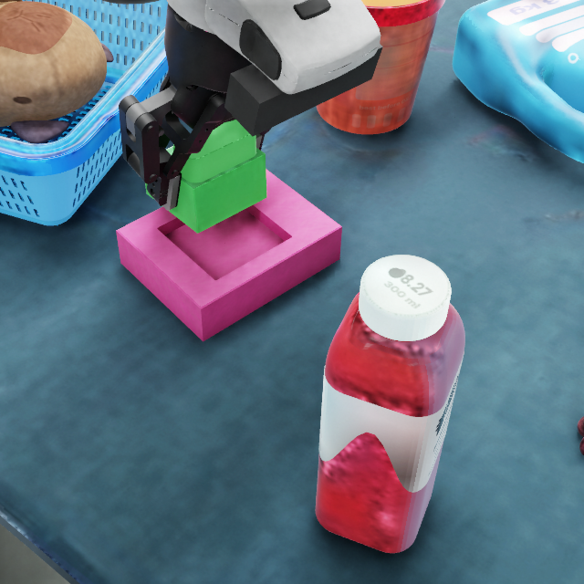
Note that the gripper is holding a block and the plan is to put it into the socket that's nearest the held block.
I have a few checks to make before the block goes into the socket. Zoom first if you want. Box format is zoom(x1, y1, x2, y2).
zoom(50, 20, 370, 340)
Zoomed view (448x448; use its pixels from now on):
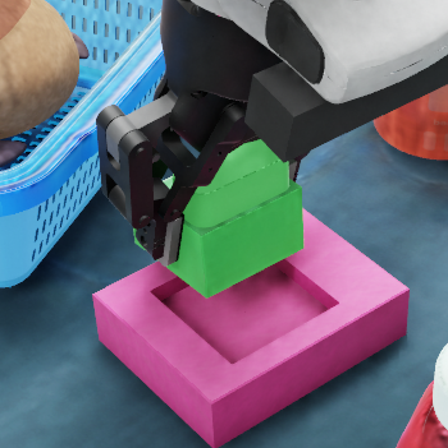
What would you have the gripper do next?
Tilt the block's top 4 deg towards the camera, pivoting on its leading end. Shift the block 11 mm right and 32 mm towards the camera. Then push it straight in.
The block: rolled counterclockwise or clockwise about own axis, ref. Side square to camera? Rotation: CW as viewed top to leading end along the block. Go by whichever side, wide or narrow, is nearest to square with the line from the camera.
counterclockwise
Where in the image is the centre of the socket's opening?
(244, 297)
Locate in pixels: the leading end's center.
(219, 245)
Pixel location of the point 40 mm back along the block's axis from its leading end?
(213, 179)
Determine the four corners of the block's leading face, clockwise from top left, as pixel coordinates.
(134, 242), (230, 196), (304, 247), (206, 298)
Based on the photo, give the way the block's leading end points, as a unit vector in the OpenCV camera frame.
[0.01, 0.74, 0.67]
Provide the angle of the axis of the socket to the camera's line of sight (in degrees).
48 deg
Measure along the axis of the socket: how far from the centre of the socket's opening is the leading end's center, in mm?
7 mm
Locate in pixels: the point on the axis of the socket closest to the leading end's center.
(244, 286)
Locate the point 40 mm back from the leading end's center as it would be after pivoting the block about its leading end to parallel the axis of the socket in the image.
(215, 182)
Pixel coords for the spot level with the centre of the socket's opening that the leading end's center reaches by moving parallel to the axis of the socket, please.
(219, 255)
